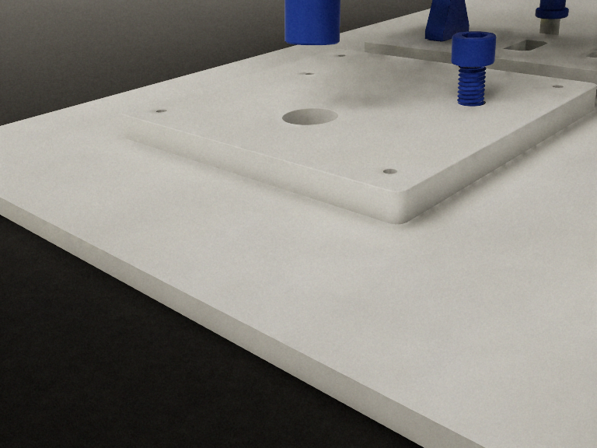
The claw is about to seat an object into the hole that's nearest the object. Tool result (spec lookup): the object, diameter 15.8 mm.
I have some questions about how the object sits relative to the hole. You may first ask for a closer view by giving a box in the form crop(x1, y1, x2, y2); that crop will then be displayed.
crop(210, 0, 390, 180)
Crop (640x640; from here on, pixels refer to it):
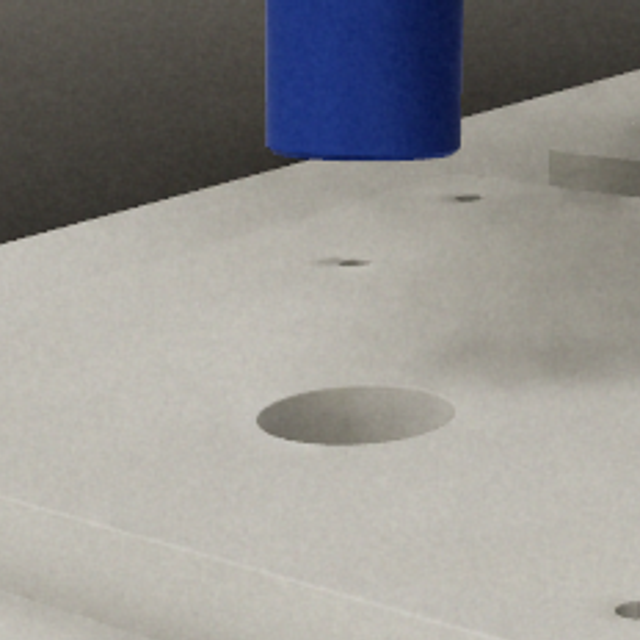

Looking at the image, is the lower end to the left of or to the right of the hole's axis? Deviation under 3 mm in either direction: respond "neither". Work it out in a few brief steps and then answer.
Lower end at (363, 152), hole at (356, 413)
Gap along the axis ≈ 21.3 mm
Pushed straight in, it lands at (374, 407)
Its miss has a component of 18.7 px to the right
Scale that way ≈ 11.8 px/mm
Offset = 18.7 / 11.8 = 1.6 mm
Answer: neither

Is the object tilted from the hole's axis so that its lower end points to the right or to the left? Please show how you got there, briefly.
Lower end at (363, 152)
10 mm back along its center line: (364, 23)
If it were straight, that would be at (357, 25)
The difference has a component of 7.2 px to the right
At about 12.54 px/mm, that's 7.2 / 12.54 = 0.6 mm
Its top leans asin(0.6 / 10) = 3° that way, so its lower end points to the left
Answer: Left

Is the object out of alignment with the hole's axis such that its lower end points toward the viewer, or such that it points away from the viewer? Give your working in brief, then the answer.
If it were straight, the object would be seen about 79° from end-on
It's seen about 85° from end-on
Its top leans 85 - 79 = 6° away from the viewer, so its lower end points toward the viewer
Answer: Toward

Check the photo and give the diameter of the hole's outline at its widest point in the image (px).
198 px

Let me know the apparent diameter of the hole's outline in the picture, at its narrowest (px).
59 px

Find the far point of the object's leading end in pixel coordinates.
(361, 144)

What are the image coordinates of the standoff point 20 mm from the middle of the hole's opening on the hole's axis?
(344, 173)

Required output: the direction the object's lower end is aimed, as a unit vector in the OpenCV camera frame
[-0.01, 0.94, 0.34]

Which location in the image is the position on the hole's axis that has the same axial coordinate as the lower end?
(343, 157)
